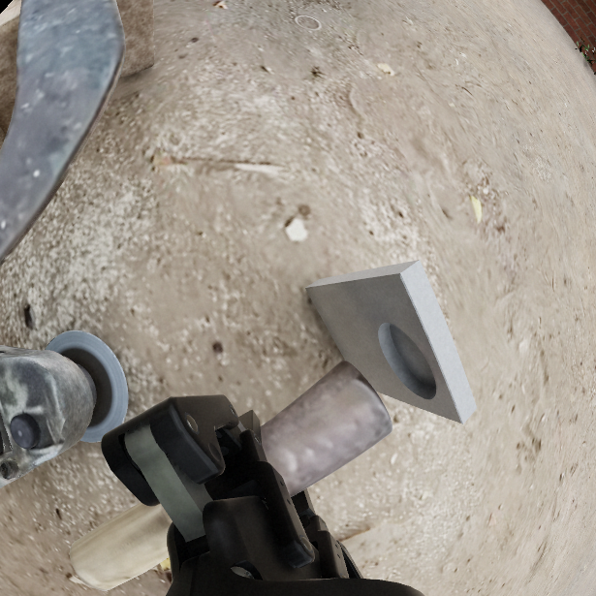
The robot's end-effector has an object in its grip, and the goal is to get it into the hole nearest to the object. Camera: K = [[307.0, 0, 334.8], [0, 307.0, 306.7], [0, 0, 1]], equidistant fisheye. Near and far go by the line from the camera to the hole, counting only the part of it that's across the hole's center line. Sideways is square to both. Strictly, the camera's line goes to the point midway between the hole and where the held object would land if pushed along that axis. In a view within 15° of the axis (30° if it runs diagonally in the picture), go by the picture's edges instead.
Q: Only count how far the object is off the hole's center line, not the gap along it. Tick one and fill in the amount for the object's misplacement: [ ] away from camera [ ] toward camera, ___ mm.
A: Away from camera, 14 mm
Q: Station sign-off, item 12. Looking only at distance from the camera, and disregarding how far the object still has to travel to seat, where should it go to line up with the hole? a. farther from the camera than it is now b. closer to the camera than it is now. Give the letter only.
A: b
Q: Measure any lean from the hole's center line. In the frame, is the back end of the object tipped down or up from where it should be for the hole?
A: up
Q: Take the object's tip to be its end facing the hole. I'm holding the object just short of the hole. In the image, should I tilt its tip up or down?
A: Up
